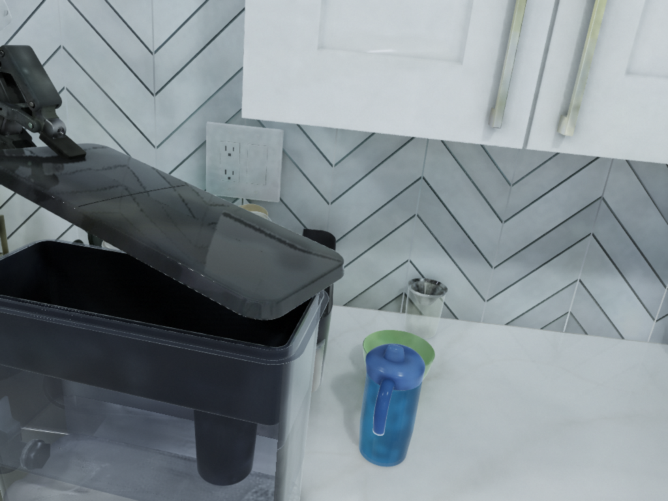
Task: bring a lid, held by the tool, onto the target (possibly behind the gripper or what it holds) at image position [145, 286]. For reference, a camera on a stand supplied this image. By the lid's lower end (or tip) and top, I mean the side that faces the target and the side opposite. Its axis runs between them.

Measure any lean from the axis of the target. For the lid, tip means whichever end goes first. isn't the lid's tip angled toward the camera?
no

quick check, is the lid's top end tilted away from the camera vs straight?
no

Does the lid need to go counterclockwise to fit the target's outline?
Yes

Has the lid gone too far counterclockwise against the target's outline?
No

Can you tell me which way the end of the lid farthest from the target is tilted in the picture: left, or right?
Right

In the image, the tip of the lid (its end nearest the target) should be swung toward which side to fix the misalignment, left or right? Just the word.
right
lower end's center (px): (161, 219)
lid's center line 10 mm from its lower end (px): (162, 208)
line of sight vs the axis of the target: 64 deg
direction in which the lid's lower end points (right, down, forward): [-0.26, 0.89, 0.38]
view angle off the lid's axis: 67 deg
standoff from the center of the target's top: 60.9 mm
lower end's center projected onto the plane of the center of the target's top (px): (162, 285)
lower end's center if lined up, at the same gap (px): (143, 219)
